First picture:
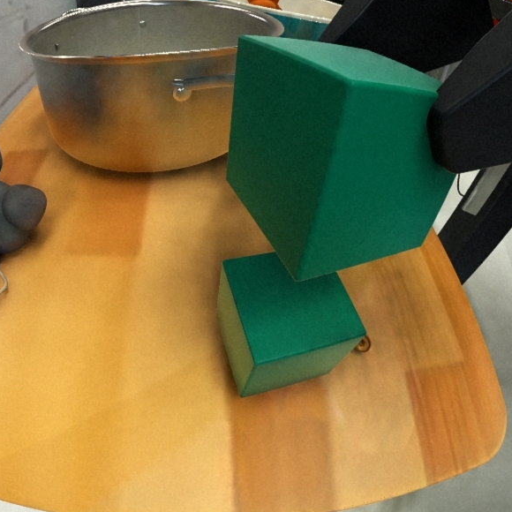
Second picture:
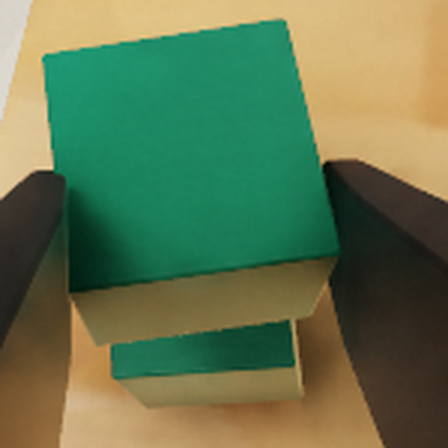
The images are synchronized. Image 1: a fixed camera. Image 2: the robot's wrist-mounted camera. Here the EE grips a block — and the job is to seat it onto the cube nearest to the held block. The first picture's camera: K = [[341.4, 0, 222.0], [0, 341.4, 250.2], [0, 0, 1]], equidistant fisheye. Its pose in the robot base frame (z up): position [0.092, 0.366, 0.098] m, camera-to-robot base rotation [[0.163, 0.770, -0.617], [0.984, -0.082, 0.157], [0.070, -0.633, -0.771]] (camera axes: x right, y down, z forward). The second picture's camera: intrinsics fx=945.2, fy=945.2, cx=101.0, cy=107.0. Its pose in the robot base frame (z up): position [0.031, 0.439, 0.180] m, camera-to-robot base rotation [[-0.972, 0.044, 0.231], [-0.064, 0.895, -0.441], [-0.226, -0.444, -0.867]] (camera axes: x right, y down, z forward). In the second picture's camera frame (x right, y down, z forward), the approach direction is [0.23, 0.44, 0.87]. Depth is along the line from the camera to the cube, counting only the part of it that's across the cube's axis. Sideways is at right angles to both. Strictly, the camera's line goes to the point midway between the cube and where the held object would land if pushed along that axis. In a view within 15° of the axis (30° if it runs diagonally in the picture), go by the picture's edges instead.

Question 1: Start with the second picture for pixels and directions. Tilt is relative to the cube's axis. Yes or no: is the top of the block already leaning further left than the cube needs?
no
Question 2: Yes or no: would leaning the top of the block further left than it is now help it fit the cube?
yes
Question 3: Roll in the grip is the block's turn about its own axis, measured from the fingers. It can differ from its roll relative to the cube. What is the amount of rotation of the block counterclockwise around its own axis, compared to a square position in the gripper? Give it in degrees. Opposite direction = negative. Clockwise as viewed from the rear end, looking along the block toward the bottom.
5
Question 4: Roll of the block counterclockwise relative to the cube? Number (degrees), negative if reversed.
6
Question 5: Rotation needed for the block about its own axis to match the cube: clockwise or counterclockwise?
clockwise
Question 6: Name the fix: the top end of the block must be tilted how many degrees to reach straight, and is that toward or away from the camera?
4 degrees away from the camera
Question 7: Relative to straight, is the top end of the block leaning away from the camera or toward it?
It leans 4 degrees toward the camera.
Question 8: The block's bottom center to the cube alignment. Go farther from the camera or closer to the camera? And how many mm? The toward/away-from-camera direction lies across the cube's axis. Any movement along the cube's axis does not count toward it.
farther, 1 mm
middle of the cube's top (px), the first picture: [294, 296]
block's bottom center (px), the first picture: [323, 211]
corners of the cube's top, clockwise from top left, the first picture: [221, 258], [322, 242], [369, 334], [254, 365]
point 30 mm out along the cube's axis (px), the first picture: [332, 206]
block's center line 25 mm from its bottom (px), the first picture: [356, 84]
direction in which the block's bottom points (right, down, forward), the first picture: [-0.07, 0.73, 0.68]
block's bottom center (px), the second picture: [185, 228]
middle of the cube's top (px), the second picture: [195, 281]
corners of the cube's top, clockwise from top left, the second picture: [106, 205], [277, 188], [296, 367], [109, 379]
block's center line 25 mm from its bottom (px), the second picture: [182, 160]
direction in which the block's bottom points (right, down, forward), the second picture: [0.09, 0.43, 0.90]
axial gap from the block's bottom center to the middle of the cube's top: 26 mm
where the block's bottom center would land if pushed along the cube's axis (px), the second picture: [209, 282]
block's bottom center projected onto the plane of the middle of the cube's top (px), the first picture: [292, 288]
